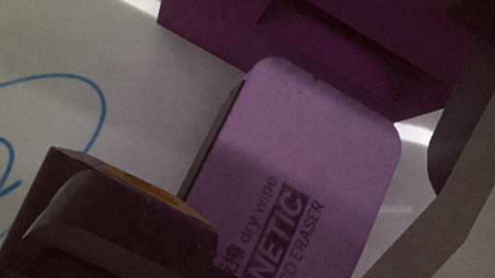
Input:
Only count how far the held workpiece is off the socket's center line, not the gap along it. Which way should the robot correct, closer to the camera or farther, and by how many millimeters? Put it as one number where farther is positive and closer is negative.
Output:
-10.4 mm

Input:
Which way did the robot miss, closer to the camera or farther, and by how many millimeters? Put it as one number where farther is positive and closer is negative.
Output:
+10.4 mm

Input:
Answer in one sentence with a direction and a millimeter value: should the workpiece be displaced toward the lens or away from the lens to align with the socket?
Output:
It should be displaced 10.4 mm toward the lens.

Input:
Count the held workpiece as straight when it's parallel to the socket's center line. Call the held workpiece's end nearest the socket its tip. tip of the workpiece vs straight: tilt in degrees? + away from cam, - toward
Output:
+4°
